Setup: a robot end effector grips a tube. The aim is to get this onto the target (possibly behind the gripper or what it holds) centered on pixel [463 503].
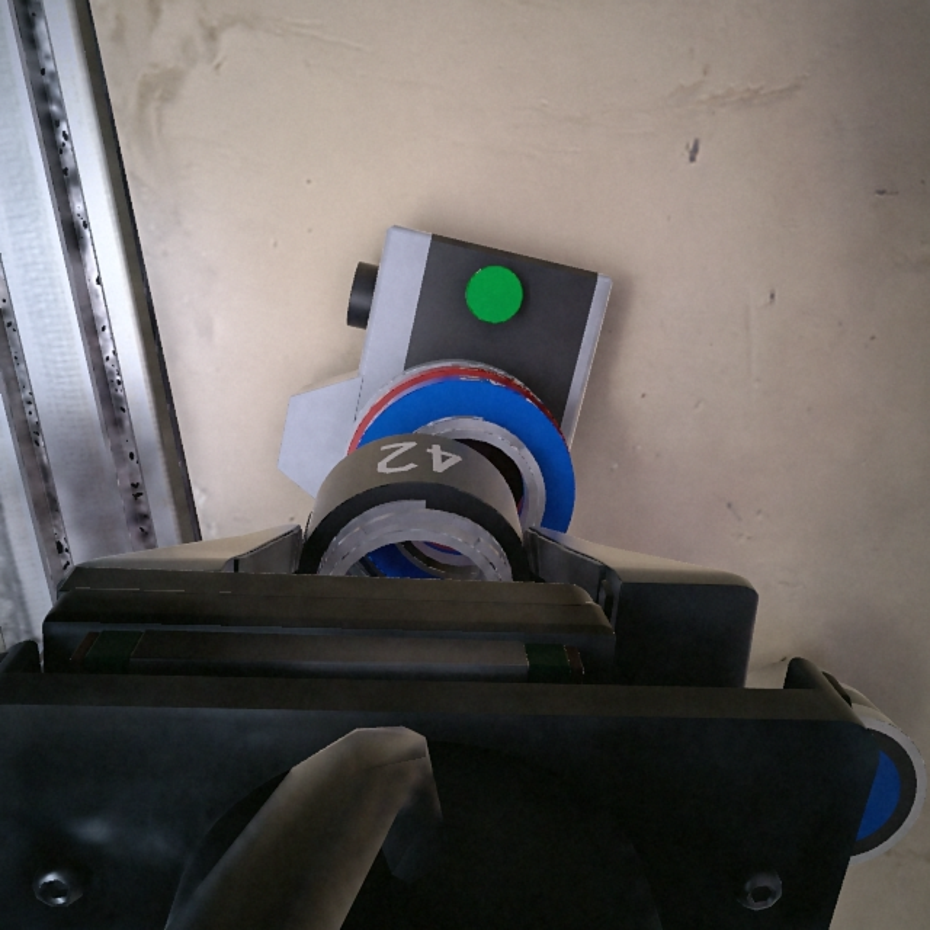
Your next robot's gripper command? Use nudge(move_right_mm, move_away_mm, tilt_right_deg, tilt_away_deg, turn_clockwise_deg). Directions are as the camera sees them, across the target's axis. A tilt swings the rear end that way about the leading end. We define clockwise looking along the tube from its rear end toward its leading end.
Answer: nudge(12.3, -3.2, 1, -13, 0)
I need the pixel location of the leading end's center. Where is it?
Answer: [415, 527]
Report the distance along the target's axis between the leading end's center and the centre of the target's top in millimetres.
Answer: Can't tell exactly from nearly end-on: roughly 1 to 23 mm. A side view would settle it.
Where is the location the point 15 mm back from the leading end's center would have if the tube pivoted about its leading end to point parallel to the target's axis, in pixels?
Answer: [414, 545]
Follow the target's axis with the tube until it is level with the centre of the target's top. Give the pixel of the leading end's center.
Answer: [415, 519]
